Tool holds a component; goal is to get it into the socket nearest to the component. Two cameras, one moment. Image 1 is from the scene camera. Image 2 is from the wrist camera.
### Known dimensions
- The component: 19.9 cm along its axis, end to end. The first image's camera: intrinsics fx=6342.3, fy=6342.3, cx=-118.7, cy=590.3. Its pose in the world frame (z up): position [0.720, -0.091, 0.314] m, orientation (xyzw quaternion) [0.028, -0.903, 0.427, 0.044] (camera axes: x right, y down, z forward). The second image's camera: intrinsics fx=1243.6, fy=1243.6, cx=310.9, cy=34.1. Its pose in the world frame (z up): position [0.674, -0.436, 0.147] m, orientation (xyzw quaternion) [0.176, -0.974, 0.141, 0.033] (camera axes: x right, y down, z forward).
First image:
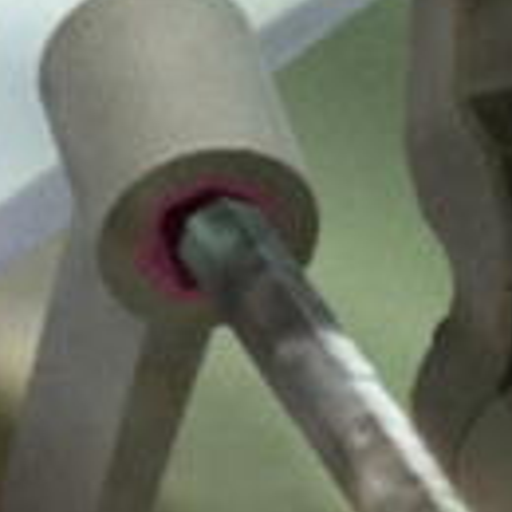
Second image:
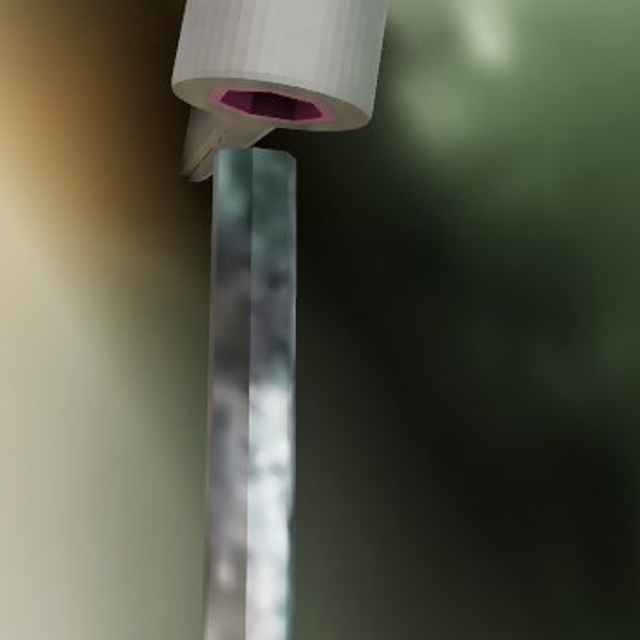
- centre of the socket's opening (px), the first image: (208, 239)
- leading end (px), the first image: (221, 233)
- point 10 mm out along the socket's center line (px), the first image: (238, 324)
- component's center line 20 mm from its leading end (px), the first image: (324, 403)
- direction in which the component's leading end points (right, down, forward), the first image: [-0.32, -0.62, 0.72]
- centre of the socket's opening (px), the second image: (270, 105)
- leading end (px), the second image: (254, 154)
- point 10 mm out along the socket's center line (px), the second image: (250, 227)
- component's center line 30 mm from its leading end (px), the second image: (247, 574)
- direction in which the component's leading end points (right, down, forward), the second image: [0.01, -0.96, 0.27]
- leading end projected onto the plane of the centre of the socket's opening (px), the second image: (265, 92)
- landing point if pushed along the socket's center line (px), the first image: (206, 192)
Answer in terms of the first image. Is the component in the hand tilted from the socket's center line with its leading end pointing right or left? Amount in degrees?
left, 8°
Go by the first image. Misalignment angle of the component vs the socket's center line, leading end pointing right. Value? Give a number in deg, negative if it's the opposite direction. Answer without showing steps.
-8
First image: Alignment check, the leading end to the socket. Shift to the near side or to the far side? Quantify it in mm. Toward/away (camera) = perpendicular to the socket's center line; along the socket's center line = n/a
far side, 4.2 mm
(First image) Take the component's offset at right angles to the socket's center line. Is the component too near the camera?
Yes
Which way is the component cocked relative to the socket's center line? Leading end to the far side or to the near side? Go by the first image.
near side
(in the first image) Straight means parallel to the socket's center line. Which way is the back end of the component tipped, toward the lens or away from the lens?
Away from the lens
